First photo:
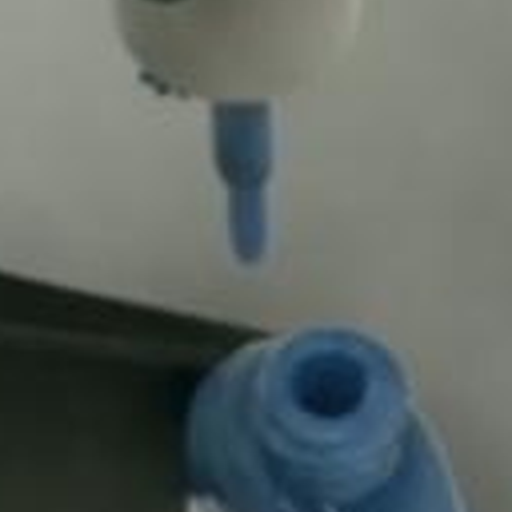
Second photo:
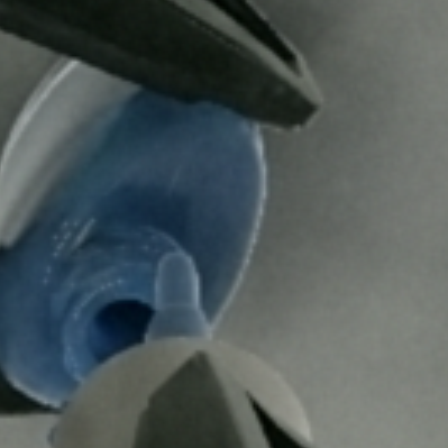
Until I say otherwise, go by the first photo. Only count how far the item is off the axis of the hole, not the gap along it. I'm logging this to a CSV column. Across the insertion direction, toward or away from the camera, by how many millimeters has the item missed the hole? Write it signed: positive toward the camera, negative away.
-7.7
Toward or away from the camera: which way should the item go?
Toward the camera
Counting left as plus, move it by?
-6.2 mm
